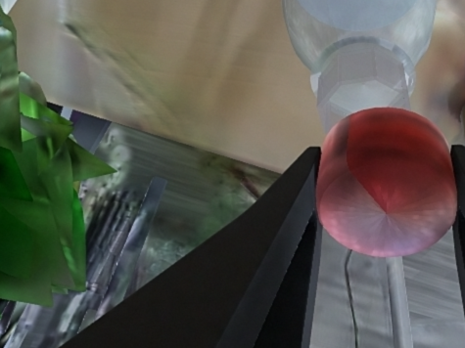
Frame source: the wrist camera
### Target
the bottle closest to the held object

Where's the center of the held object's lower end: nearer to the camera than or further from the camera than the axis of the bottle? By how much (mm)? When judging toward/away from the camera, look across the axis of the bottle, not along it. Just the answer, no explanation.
0.4 mm further
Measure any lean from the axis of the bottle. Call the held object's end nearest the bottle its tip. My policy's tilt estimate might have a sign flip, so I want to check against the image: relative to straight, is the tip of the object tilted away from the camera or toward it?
The tip is tilted away from the camera.
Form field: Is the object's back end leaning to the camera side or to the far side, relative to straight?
The back end leans 5° to the camera side.
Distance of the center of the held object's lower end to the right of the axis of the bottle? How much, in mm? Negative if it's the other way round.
4.5
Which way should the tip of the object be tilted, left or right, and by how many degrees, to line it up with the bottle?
Left, 3 degrees
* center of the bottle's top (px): (364, 113)
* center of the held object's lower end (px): (385, 159)
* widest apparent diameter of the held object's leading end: 129 px
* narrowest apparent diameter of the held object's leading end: 97 px
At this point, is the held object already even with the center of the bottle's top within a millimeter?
no
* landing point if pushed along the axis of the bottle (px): (381, 113)
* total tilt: 6°
